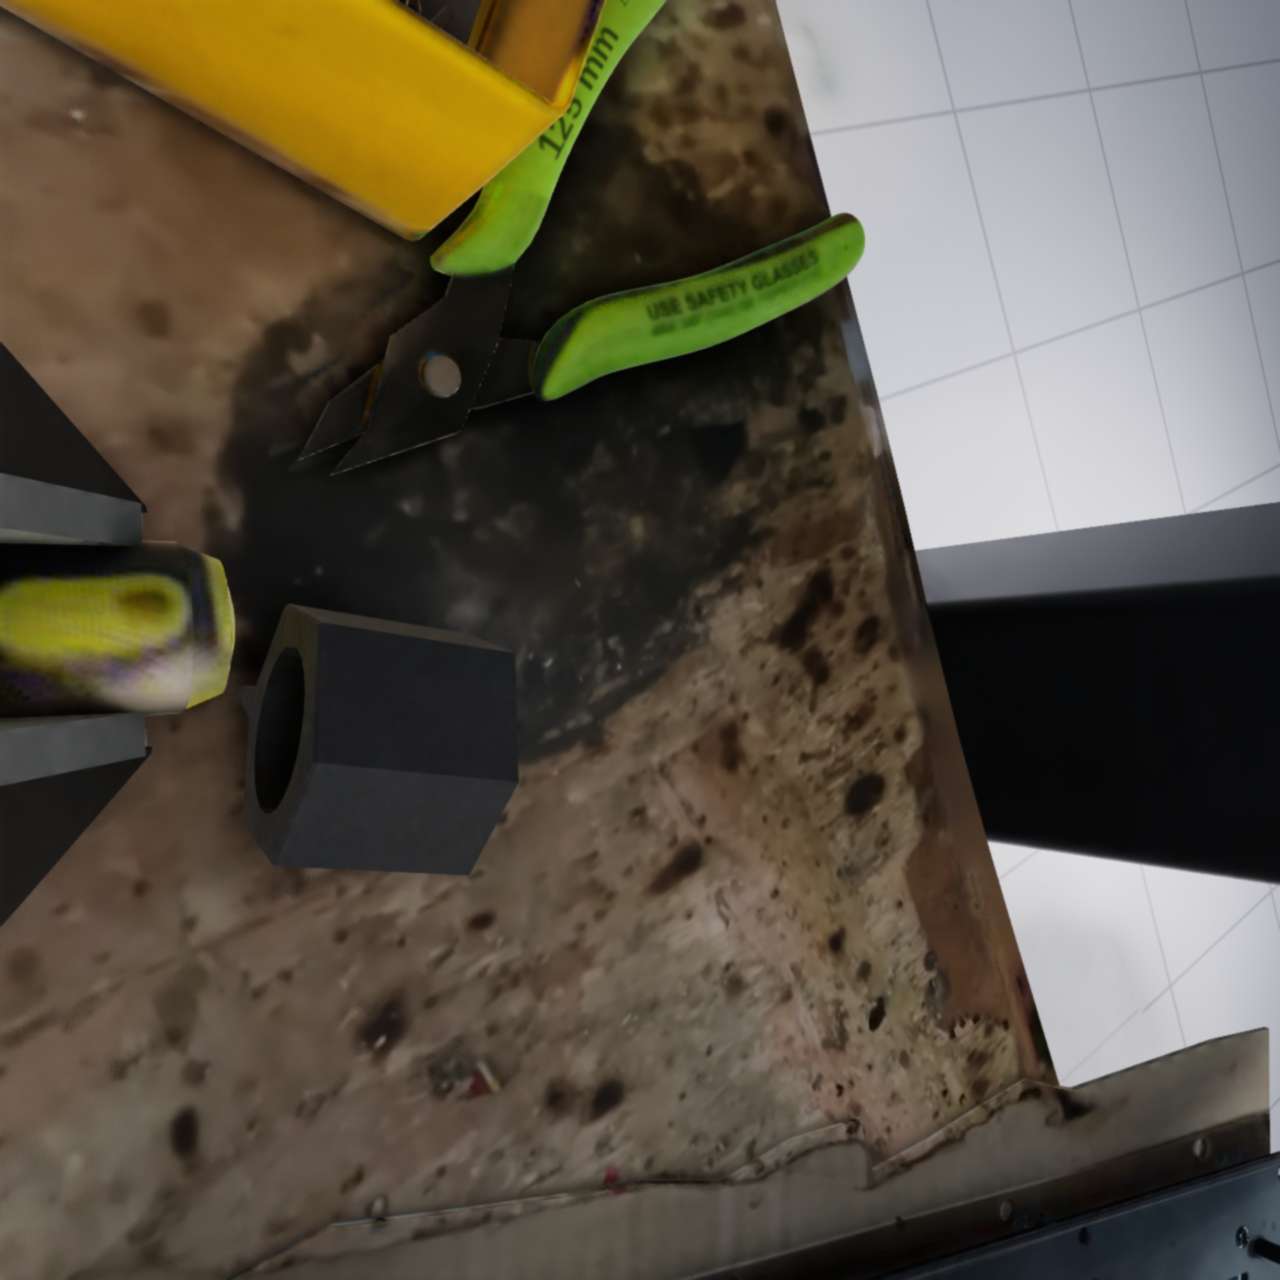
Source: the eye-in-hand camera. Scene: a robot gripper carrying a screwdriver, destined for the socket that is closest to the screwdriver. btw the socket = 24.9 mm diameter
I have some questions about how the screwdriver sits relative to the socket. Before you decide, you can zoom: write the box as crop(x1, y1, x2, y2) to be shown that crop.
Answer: crop(0, 340, 640, 980)
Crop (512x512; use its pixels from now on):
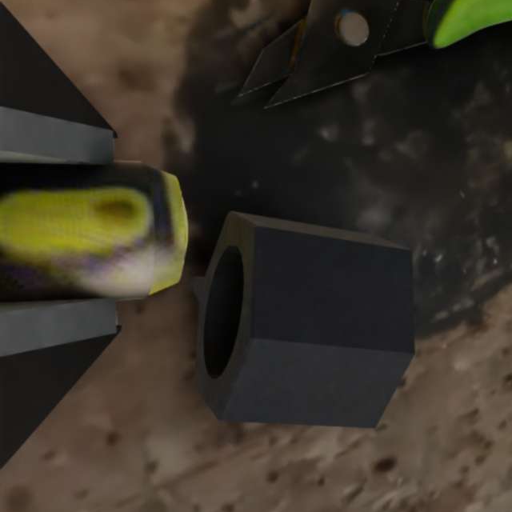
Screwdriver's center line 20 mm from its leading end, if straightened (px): (59, 210)

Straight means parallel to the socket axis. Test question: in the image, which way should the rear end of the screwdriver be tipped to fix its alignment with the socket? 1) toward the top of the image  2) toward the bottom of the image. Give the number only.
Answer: 1
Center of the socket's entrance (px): (222, 310)

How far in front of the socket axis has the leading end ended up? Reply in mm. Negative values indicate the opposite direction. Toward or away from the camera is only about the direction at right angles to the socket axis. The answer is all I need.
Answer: +4

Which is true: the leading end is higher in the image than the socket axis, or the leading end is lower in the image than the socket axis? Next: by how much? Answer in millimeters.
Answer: Higher, 14 mm

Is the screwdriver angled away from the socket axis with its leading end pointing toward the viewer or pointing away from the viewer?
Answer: Toward
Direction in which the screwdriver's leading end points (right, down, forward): [0.87, -0.03, 0.49]
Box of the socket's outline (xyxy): [203, 243, 243, 378]
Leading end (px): (183, 229)

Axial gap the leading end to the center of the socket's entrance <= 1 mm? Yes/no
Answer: No
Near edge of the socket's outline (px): (241, 315)
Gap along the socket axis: 10 mm
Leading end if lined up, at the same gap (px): (167, 304)
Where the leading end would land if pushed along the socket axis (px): (239, 237)
